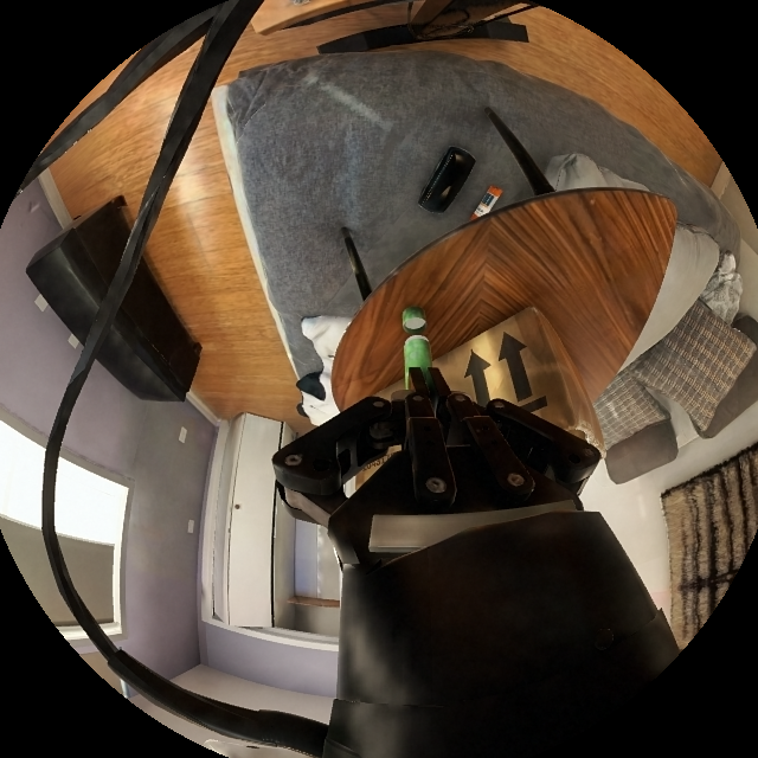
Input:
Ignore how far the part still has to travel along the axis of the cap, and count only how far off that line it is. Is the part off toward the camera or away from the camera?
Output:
toward the camera
